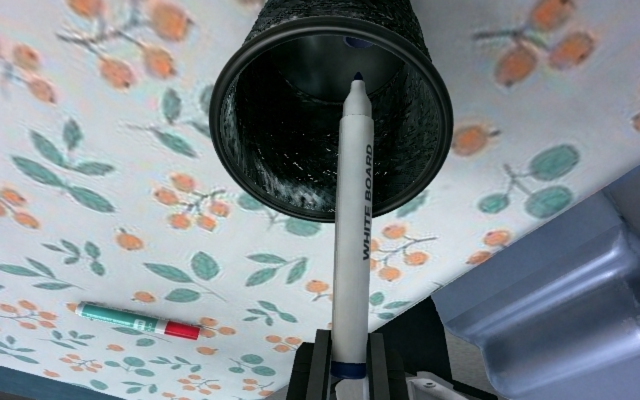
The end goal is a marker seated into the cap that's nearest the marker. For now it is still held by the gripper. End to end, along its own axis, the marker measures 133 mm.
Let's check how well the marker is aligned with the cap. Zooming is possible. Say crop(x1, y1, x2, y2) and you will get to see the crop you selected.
crop(290, 0, 420, 130)
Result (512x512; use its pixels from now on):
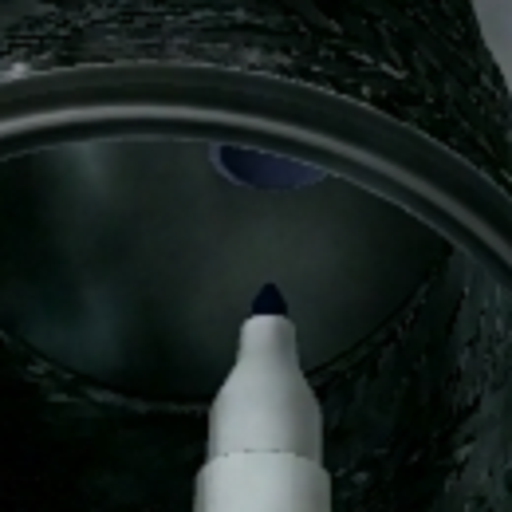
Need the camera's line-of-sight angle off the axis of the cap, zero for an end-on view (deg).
54
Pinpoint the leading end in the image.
[269, 286]
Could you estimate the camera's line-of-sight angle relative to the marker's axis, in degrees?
55
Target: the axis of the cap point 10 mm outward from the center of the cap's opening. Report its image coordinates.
[272, 225]
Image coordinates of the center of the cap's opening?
[275, 152]
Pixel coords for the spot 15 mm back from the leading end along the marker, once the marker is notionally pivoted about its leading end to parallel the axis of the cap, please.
[265, 400]
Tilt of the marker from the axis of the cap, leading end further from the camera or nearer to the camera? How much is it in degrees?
3 degrees further
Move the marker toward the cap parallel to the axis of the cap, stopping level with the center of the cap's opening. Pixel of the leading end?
[273, 166]
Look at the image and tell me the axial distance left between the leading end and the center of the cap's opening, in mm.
16
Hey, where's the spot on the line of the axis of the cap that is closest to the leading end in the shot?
[271, 273]
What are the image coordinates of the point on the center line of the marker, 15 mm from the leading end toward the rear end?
[265, 397]
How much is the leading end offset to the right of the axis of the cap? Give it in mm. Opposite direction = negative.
0
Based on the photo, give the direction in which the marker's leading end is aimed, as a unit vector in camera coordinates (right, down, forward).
[0.06, -0.96, 0.28]
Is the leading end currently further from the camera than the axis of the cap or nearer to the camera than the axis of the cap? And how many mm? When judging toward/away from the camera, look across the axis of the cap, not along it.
3 mm further
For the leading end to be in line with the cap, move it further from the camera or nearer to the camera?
nearer
